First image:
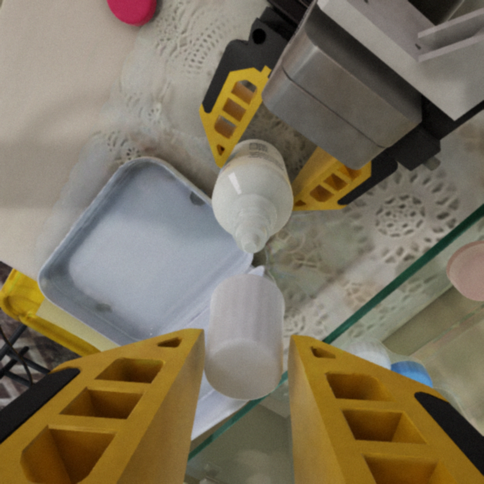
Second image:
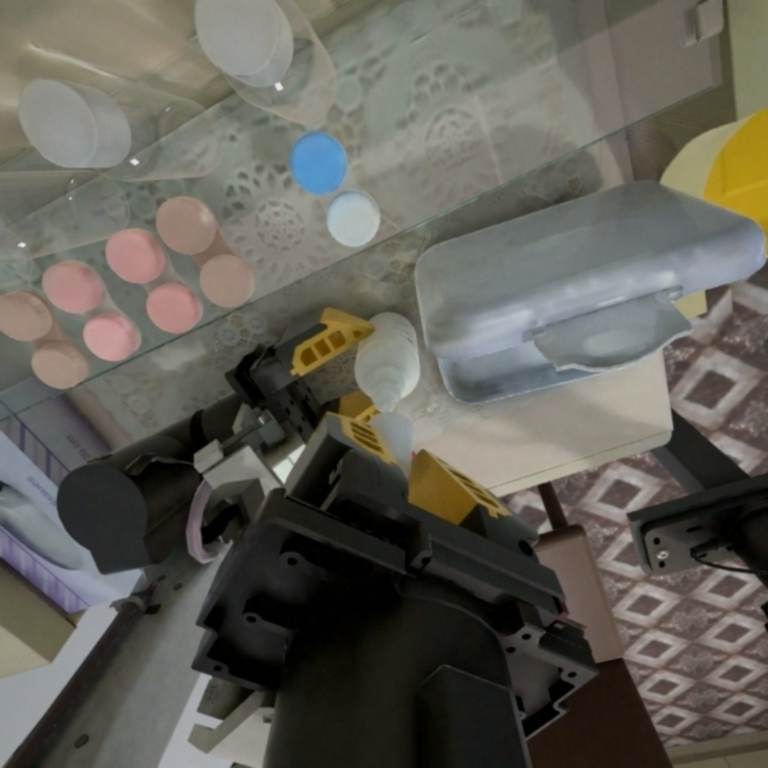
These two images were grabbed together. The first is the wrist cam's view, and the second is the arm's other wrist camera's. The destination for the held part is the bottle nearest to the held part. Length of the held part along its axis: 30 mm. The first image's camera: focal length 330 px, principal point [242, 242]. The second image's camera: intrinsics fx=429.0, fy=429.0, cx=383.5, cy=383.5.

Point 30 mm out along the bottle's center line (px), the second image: [384, 439]
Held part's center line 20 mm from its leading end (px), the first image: [244, 345]
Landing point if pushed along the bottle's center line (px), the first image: [250, 260]
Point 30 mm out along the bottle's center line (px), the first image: [247, 290]
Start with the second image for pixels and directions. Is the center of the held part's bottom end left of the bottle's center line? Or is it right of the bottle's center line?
Right
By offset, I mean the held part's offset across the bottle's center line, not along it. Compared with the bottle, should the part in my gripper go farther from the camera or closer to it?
It should go farther from the camera.
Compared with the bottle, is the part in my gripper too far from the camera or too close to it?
It's too close to the camera.
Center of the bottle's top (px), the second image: [385, 409]
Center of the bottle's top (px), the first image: [250, 247]
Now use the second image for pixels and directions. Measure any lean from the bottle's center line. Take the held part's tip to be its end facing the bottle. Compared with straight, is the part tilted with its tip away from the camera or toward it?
It's tilted with its tip toward the camera.
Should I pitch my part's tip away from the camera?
Yes.
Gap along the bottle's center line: 30 mm
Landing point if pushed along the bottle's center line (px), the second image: [390, 401]
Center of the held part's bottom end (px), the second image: [390, 431]
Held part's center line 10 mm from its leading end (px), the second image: [389, 443]
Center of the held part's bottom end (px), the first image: [247, 305]
